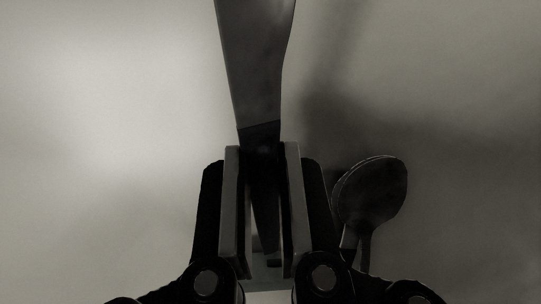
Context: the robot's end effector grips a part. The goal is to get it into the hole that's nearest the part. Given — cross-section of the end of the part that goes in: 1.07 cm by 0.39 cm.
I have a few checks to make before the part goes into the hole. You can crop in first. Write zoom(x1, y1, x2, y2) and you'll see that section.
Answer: zoom(210, 200, 310, 300)
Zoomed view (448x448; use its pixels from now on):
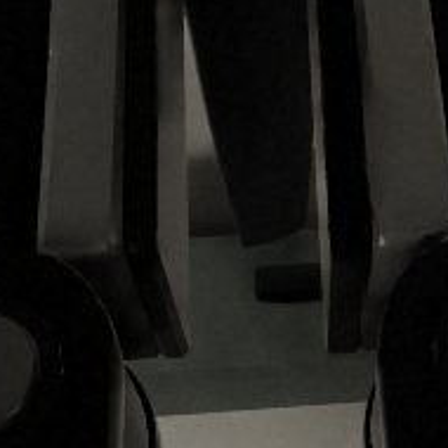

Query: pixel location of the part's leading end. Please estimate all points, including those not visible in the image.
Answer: (272, 231)

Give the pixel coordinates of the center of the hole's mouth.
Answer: (297, 283)

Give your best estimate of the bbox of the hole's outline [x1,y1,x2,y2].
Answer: [254, 261, 340, 303]

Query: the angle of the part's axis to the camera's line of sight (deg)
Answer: 18

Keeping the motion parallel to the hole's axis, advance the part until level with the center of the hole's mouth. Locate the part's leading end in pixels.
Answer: (272, 233)

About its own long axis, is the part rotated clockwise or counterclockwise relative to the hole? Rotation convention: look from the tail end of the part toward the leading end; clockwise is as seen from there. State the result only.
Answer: counterclockwise

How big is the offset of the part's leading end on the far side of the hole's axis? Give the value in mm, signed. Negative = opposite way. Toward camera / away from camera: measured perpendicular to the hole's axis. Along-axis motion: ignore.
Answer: 7.0
